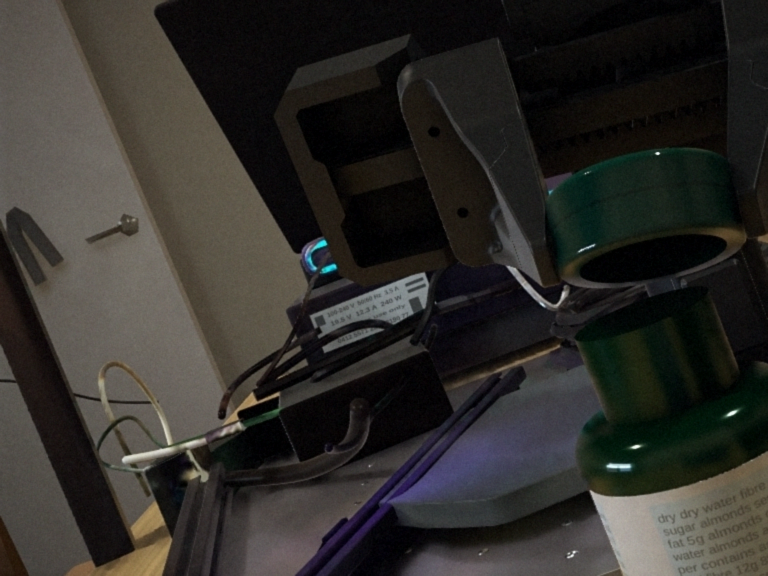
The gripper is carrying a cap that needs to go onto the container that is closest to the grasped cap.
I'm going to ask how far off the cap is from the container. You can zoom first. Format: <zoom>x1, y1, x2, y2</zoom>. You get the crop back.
<zoom>468, 100, 768, 400</zoom>
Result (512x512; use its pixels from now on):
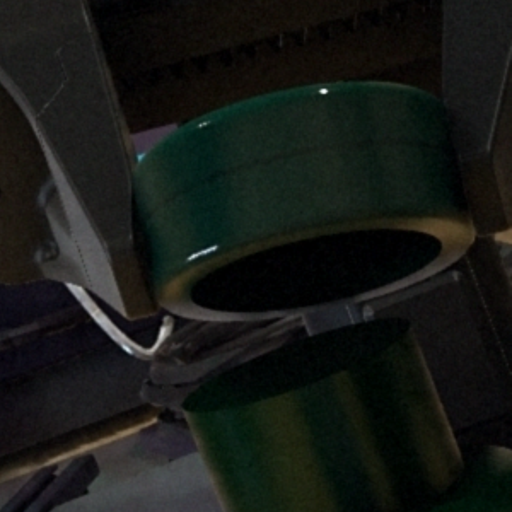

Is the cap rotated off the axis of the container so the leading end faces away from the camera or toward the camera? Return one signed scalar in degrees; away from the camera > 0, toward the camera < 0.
-24

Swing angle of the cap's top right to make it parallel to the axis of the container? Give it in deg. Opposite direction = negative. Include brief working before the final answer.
Leading end at (315, 272)
10 mm back along its center line: (298, 197)
If it were straight, that would be at (286, 198)
The difference has a component of 12.7 px right
At about 8.22 px/mm, that's 12.7 / 8.22 = 1.5 mm
Its top leans asin(1.5 / 10) = 9° that way, so its leading end points left
=> -9

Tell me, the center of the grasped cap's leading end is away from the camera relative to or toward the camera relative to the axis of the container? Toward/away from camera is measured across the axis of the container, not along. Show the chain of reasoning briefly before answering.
Leading end at (315, 272), container at (294, 364)
Gap along the axis ≈ 11.7 mm
Pushed straight on, it lands at (348, 360)
Its miss has a component of 14.5 px toward the camera
Scale that way ≈ 1.52 px/mm
Offset = 14.5 / 1.52 = 9.5 mm
=> toward

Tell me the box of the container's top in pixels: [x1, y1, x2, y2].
[181, 317, 410, 412]

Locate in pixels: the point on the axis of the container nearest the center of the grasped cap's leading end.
(261, 280)

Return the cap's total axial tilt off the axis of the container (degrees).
26°
